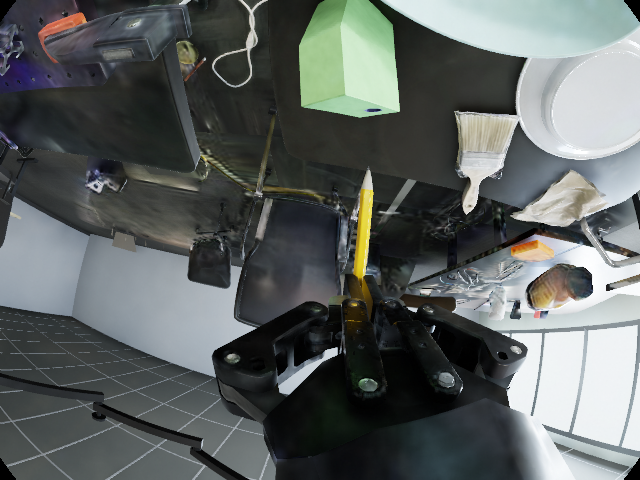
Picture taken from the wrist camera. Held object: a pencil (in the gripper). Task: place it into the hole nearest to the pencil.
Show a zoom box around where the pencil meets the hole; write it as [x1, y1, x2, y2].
[270, 40, 440, 210]
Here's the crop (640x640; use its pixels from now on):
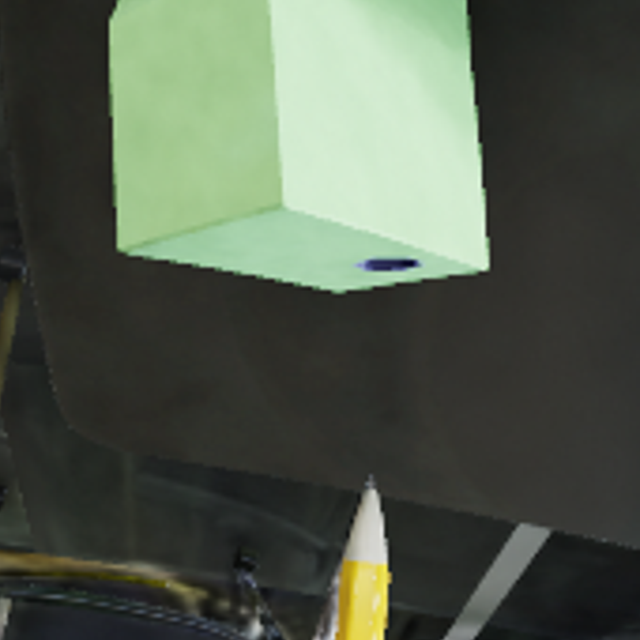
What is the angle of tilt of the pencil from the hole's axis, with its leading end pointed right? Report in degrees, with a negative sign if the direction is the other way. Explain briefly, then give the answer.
Leading end at x=371, y=473
20 mm back along its center line: x=362, y=602
If it were straight, that would be at x=374, y=603
The difference has a component of 12.8 px left
At about 6.44 px/mm, that's 12.8 / 6.44 = 2.0 mm
Its tail end leans asin(2.0 / 20) = 6° that way, so its leading end points right
Answer: 6
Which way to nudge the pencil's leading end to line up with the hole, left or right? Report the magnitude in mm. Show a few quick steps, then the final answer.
Leading end at x=371, y=473, hole at x=388, y=264
Gap along the axis ≈ 31.7 mm
Pushed straight in, it lands at x=362, y=270
Its miss has a component of 26.4 px left
Scale that way ≈ 6.65 px/mm
Offset = 26.4 / 6.65 = 4.0 mm
Answer: Right, 4.0 mm
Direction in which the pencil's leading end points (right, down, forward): [0.05, -0.96, -0.29]
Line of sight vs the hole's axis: 78 deg
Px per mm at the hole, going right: 6.7
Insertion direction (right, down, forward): [-0.05, -0.96, -0.26]
